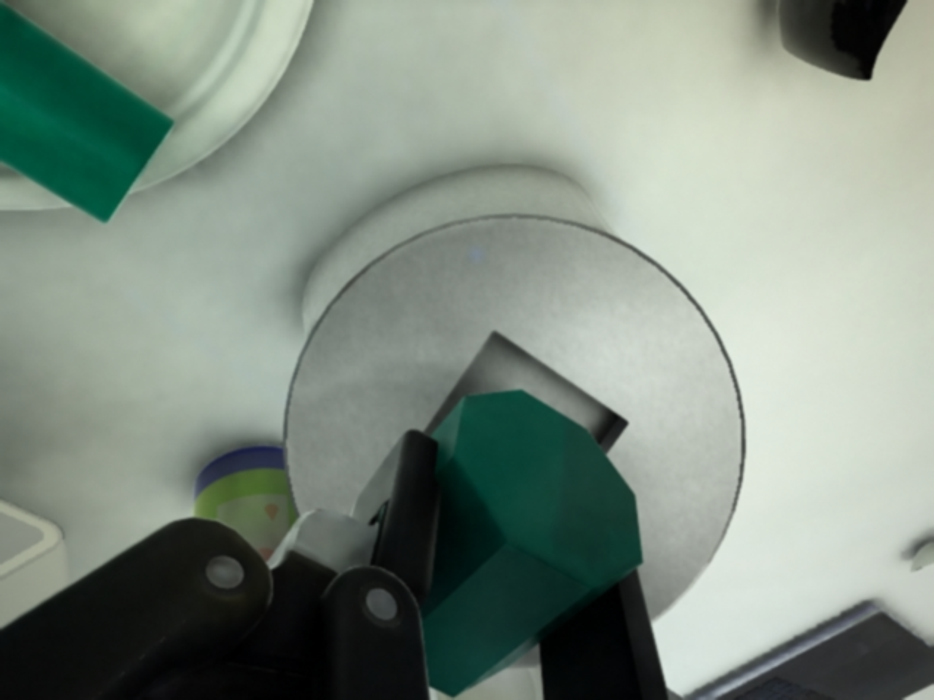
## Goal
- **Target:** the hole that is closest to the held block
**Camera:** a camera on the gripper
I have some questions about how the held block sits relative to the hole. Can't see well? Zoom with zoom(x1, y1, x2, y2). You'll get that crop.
zoom(280, 240, 740, 700)
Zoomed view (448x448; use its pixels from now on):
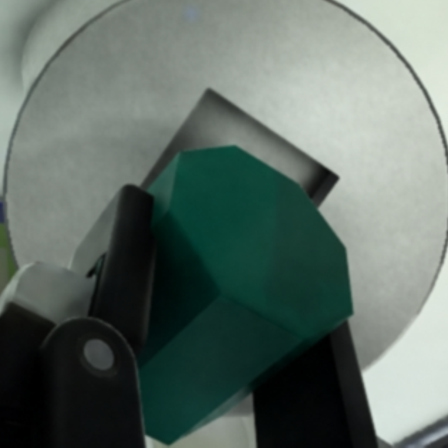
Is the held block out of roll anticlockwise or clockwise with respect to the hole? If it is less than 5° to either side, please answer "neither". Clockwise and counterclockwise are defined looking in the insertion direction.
neither
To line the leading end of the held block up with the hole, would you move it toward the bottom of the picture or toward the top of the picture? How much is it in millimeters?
0.4 mm down
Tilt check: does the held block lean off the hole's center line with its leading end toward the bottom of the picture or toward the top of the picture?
Up
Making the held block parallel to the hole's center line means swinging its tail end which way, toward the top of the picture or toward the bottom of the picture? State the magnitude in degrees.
28° up
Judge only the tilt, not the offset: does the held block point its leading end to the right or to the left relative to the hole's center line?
Right
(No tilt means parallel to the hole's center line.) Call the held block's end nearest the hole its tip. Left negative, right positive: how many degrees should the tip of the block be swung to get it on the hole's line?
-5°
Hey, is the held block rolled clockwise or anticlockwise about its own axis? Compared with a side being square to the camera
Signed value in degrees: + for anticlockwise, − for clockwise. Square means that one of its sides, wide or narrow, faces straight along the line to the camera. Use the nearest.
-29
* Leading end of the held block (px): (210, 222)
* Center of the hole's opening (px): (225, 202)
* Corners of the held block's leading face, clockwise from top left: (228, 139), (305, 186), (194, 293), (125, 255)
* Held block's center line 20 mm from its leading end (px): (201, 295)
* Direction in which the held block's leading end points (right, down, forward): [0.11, -0.55, 0.83]
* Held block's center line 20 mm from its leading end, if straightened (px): (210, 250)
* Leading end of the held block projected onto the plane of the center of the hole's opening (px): (210, 200)
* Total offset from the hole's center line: 3.7 mm
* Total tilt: 29°
